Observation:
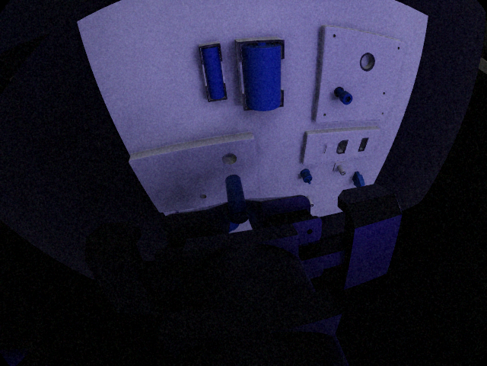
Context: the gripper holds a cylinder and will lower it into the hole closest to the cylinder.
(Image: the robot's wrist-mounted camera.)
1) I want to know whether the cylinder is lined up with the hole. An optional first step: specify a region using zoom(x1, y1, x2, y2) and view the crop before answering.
zoom(180, 140, 290, 250)
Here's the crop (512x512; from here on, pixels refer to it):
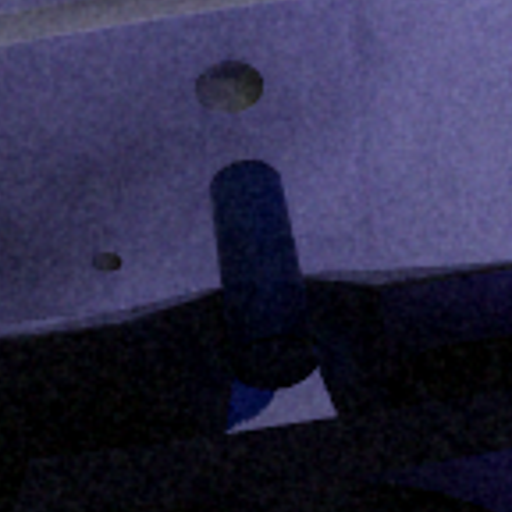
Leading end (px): [245, 187]
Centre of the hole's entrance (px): [229, 88]
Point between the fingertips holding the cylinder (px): [273, 298]
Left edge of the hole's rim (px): [195, 93]
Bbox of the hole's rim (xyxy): [195, 61, 263, 113]
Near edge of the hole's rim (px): [225, 61]
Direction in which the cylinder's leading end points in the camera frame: [-0.14, -0.66, 0.73]
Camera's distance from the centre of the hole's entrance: 23.6 cm
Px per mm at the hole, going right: 4.1
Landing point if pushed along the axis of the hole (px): [231, 81]

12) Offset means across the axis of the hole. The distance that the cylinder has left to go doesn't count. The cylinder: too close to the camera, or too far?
Too close

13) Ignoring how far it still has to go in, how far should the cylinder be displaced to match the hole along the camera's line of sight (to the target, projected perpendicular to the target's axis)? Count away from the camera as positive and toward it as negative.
+2 mm

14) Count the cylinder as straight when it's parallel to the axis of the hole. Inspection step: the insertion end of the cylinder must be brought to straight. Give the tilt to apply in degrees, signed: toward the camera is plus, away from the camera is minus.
5°

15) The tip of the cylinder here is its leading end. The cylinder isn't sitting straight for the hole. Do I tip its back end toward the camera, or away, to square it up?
Away
